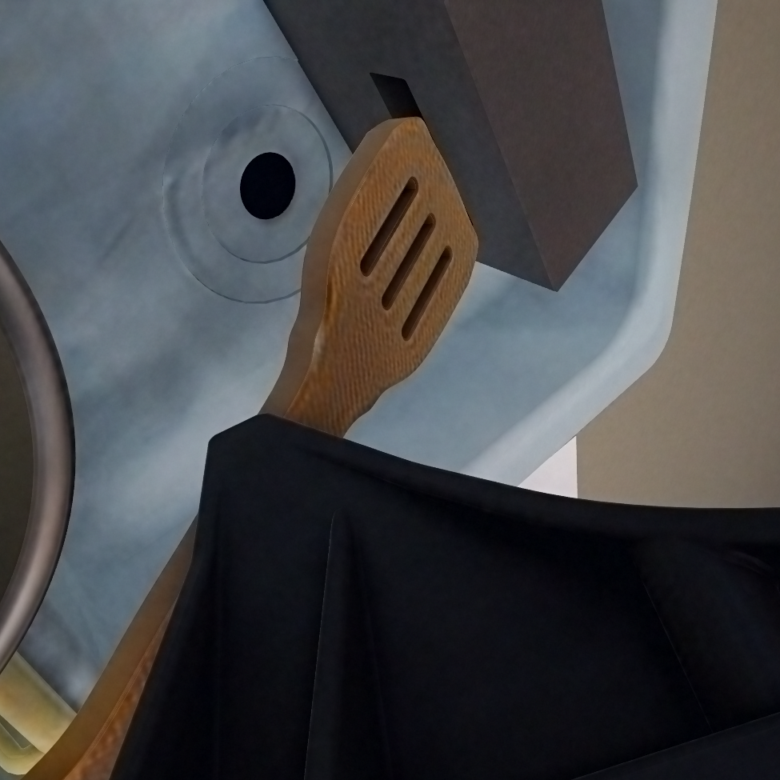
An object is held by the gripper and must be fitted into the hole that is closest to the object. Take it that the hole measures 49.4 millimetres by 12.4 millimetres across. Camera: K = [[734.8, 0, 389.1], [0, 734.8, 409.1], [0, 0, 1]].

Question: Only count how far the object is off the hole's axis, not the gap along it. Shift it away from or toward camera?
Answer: Away
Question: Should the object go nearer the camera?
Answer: No
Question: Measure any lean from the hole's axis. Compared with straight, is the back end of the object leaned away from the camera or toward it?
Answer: Toward the camera
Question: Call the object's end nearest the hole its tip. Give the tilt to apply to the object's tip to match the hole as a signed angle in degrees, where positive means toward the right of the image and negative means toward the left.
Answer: +7.4°
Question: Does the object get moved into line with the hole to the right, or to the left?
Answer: left
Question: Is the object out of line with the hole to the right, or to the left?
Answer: right
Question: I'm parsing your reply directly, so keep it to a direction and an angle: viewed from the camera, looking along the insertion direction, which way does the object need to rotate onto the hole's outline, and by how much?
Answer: clockwise 3.8°
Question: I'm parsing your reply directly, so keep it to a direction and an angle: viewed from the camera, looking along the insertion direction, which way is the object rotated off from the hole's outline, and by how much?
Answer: counterclockwise 3.8°
